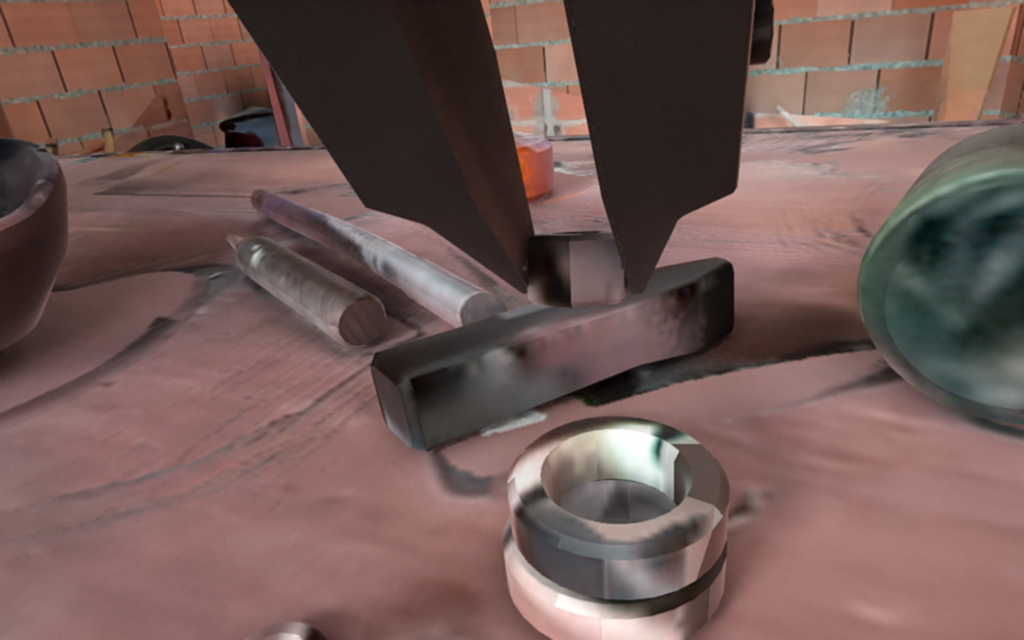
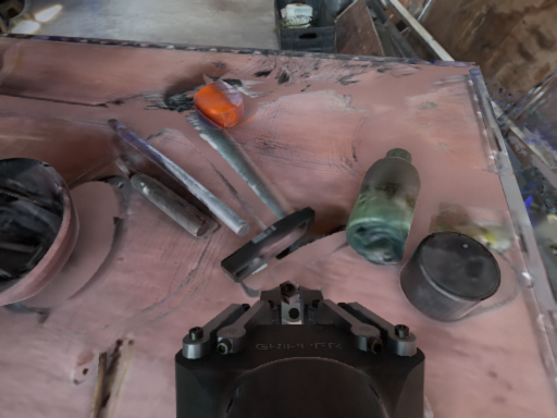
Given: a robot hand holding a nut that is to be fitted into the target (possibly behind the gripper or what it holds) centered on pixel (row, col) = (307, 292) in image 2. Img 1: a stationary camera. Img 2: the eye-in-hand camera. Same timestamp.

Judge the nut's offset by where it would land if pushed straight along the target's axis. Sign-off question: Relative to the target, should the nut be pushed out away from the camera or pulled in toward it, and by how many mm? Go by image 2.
Out away from the camera, 4 mm
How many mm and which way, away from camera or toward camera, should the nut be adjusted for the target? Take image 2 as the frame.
4 mm away from the camera.
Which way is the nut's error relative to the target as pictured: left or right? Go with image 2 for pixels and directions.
Left
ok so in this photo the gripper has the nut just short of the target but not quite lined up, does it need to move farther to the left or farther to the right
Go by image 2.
farther to the right
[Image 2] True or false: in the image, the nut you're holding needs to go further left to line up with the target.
False
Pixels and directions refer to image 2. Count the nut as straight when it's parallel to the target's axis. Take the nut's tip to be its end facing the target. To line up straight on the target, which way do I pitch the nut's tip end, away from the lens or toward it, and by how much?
Away from the lens, 15°
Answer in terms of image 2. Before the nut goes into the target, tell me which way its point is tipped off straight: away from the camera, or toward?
Toward
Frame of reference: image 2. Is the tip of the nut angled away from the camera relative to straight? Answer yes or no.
no
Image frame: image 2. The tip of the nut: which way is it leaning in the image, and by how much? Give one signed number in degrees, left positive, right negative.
-2°
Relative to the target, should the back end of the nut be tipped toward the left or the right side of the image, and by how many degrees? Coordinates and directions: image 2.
Toward the right side, 2 degrees
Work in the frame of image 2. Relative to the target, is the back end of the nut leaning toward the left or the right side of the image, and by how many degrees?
Toward the left side, 2 degrees
